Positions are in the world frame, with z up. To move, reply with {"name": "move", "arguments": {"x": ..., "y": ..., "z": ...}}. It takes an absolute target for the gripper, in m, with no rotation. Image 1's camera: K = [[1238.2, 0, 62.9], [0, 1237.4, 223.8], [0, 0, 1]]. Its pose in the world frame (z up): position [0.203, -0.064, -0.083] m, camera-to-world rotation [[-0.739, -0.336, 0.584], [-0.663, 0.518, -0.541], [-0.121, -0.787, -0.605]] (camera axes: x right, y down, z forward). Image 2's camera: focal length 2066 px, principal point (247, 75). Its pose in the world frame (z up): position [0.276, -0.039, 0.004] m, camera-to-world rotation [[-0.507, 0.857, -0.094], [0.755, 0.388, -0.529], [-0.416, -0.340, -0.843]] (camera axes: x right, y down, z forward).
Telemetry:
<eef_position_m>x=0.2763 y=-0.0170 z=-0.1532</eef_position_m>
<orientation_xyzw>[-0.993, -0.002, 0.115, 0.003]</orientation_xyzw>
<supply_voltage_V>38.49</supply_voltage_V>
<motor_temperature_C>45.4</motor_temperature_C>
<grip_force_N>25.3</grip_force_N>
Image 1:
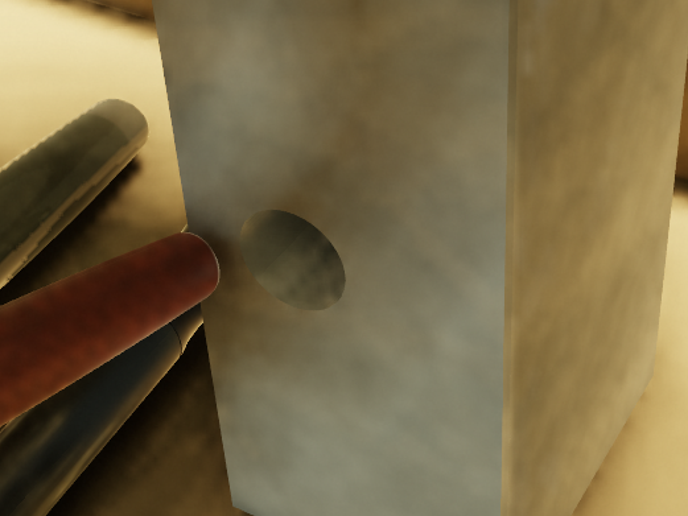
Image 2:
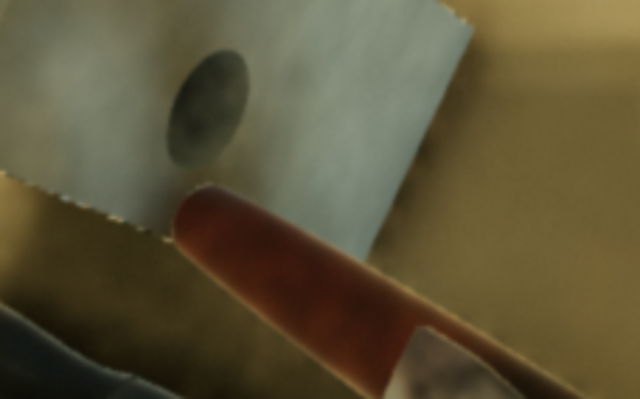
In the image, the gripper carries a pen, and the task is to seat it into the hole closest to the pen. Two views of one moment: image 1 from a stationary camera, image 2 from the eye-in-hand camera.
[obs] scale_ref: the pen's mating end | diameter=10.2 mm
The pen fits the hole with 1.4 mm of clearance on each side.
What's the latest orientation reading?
[-0.993, -0.002, 0.115, 0.003]

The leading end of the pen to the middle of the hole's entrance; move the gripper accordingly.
{"name": "move", "arguments": {"x": 0.2666, "y": -0.0214, "z": -0.1515}}
